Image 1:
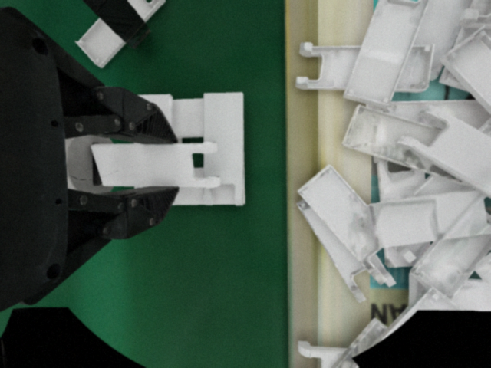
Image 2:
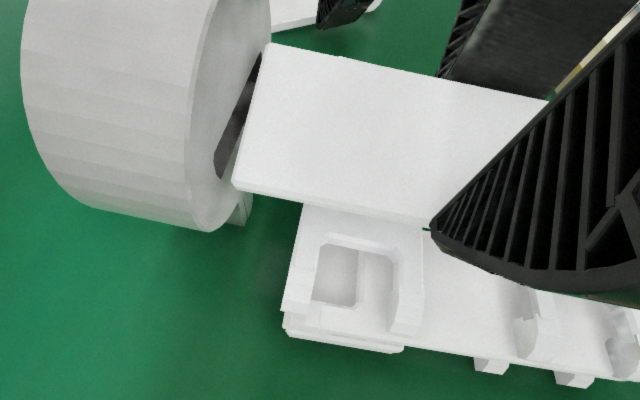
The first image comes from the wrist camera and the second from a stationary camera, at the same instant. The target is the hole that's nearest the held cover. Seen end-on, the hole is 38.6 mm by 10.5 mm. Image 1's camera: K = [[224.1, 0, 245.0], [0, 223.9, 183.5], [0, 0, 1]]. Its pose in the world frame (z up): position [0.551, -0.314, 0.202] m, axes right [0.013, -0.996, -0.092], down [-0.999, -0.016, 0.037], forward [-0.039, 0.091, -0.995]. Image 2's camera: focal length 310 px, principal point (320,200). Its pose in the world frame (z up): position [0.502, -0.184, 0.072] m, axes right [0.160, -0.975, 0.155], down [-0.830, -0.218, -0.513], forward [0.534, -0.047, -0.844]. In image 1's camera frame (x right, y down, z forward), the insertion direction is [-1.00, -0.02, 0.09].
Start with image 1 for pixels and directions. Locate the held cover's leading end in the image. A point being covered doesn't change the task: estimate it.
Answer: (99,165)

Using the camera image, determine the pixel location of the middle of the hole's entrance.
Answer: (97,164)

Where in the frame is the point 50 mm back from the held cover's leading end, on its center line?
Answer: (152,165)

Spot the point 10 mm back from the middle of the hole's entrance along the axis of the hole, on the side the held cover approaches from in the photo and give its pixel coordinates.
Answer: (107,164)

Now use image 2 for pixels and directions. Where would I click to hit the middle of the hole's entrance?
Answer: (241,111)

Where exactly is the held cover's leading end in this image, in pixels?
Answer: (251,116)

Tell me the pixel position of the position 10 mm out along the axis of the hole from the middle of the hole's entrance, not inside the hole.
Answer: (280,120)

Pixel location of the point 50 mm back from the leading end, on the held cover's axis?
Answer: (446,156)

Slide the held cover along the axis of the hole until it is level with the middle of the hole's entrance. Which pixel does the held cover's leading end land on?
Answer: (240,113)

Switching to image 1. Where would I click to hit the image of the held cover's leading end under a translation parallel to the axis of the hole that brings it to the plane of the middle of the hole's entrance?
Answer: (97,165)

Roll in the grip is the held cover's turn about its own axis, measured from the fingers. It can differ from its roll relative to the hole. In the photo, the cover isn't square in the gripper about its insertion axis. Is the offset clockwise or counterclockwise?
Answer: Counterclockwise

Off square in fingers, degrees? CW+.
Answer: -19°

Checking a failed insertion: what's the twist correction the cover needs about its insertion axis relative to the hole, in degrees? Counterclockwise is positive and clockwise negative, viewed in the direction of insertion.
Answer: -21°

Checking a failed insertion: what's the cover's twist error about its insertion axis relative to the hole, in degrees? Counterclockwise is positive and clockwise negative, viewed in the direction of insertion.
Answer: 21°

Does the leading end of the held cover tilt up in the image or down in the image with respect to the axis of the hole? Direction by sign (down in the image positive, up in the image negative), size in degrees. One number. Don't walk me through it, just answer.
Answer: 0

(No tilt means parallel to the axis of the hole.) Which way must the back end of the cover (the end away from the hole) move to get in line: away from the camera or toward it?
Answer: Away from the camera

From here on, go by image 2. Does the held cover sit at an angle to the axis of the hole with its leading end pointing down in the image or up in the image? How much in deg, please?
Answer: Down, 1°

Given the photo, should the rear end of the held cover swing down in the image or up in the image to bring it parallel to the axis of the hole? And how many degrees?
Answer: Down, 1°
